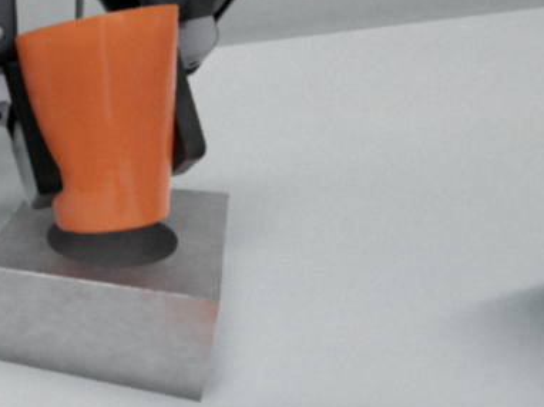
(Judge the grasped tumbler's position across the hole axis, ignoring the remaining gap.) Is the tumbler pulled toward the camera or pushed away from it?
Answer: pulled
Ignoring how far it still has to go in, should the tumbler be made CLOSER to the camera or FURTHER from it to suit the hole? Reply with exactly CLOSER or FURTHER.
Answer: FURTHER
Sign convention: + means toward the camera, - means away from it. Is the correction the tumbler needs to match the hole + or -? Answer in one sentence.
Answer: The correction is -.
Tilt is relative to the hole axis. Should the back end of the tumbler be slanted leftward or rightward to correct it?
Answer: It should be slanted rightward.
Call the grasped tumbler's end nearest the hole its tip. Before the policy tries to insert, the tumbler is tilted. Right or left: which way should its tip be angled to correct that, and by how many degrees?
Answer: Left, 9 degrees
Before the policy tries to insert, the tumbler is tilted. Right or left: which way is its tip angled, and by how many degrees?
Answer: Right, 9 degrees
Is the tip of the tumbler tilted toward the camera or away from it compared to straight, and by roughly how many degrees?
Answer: Toward the camera, 12°
